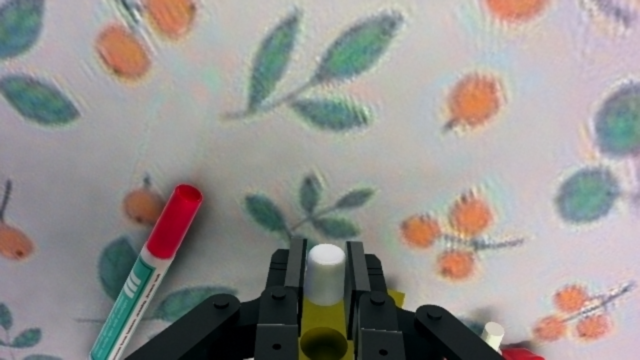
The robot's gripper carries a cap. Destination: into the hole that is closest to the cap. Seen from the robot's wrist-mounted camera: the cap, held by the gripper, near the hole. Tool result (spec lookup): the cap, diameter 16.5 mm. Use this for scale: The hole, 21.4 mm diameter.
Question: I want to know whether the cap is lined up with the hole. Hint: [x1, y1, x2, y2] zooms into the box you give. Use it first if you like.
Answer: [220, 170, 410, 360]
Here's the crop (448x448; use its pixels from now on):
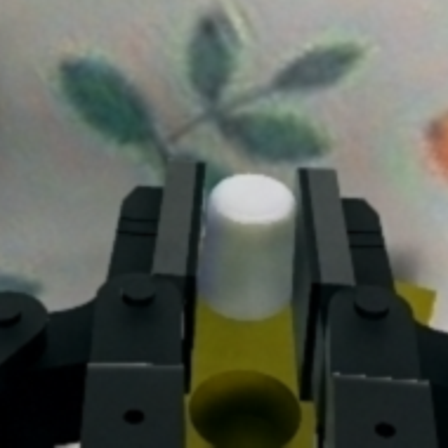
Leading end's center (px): x=245, y=287
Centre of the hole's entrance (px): x=245, y=410
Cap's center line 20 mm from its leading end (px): x=252, y=196
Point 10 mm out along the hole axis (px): x=249, y=371
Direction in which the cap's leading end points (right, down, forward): [-0.05, 0.87, 0.50]
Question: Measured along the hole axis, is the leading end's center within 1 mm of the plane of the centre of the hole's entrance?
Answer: No
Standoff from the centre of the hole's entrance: 33 mm
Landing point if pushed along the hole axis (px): x=232, y=425
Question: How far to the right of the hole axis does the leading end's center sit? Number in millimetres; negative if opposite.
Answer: -2
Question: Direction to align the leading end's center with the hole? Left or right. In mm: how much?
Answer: Right, 2 mm
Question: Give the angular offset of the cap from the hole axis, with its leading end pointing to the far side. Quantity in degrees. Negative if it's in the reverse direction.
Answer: 2
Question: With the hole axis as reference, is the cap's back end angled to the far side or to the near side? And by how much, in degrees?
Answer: Near side, 2°
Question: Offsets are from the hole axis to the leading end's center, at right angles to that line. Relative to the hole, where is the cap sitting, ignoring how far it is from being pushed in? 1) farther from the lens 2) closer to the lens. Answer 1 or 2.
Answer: 2
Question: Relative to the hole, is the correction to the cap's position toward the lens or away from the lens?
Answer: Away from the lens
